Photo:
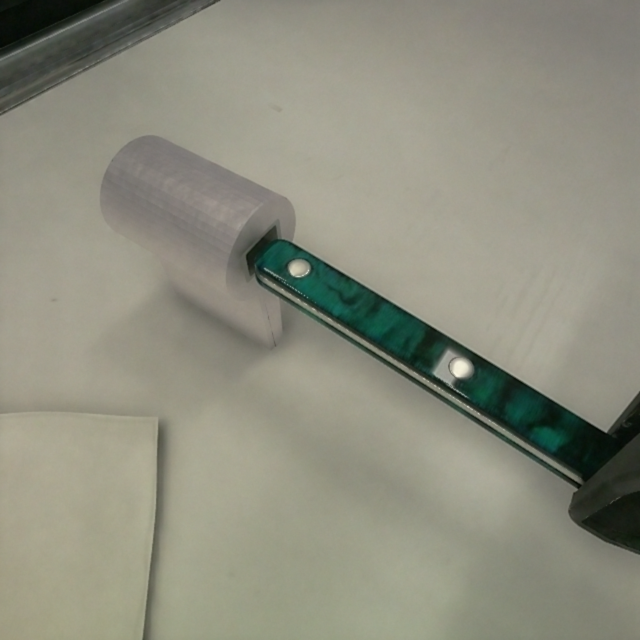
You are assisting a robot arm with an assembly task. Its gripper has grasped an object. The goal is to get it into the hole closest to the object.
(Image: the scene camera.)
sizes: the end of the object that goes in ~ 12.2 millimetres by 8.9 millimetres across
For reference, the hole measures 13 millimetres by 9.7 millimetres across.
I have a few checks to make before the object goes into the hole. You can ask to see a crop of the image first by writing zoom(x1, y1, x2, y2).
zoom(200, 170, 440, 410)
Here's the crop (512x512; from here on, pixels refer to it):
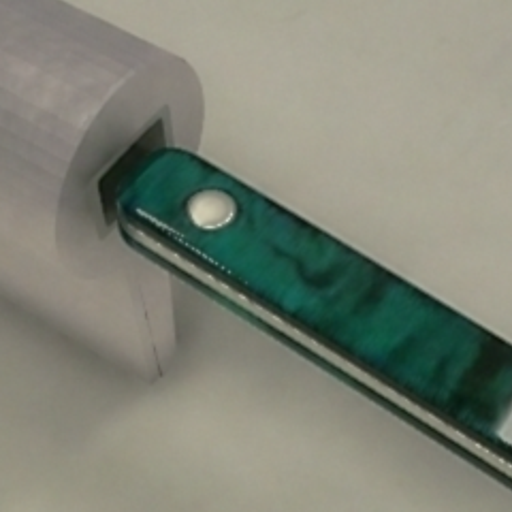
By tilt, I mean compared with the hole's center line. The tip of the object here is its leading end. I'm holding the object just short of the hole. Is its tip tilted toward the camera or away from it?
Toward the camera.
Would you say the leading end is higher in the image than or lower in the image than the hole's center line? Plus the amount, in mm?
Lower, 1.2 mm
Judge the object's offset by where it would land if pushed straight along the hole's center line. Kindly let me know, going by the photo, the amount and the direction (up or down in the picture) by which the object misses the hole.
Down, 1.2 mm
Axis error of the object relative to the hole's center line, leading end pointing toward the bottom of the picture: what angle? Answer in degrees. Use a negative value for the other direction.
-4
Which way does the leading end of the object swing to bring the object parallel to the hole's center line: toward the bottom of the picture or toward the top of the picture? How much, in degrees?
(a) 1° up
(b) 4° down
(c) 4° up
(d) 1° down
b
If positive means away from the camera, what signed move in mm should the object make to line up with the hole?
+1.3 mm
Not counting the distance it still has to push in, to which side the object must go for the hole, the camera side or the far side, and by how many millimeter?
To the far side, 1.3 mm.
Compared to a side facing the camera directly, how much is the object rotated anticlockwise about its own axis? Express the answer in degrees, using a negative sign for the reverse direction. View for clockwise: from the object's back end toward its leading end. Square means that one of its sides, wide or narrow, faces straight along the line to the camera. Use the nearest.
-30
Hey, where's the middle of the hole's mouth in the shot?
(134, 172)
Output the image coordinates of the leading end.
(132, 182)
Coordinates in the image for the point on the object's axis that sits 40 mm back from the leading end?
(407, 355)
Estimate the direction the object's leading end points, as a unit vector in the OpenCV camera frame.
[-0.81, -0.52, 0.26]
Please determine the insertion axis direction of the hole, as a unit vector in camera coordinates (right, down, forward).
[-0.83, -0.46, 0.32]
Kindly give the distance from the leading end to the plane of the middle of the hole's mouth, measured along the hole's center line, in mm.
1.1 mm
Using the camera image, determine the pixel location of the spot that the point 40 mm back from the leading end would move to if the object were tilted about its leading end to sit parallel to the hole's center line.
(415, 334)
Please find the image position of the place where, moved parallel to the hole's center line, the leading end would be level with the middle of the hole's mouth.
(125, 178)
